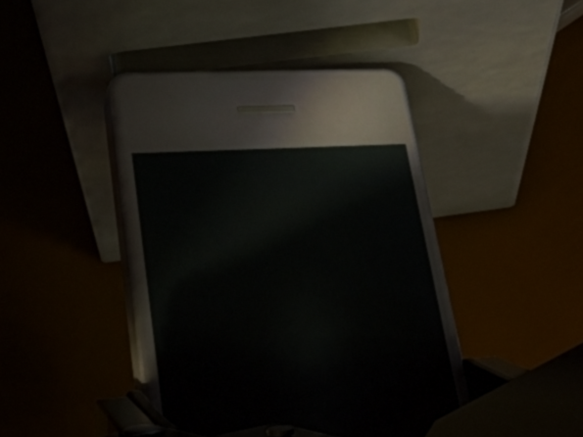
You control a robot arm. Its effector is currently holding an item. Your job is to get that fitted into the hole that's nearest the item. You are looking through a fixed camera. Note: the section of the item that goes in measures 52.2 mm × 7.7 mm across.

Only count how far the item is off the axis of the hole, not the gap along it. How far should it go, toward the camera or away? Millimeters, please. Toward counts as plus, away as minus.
+3.6 mm

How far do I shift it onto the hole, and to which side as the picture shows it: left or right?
2.7 mm to the right

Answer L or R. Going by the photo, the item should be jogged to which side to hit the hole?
R

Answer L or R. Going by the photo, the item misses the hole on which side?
L

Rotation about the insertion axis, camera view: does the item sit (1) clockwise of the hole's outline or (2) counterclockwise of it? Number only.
1

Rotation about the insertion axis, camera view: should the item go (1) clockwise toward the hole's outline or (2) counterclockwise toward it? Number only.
2

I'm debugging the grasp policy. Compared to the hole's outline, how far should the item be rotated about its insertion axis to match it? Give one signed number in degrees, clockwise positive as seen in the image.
-13°
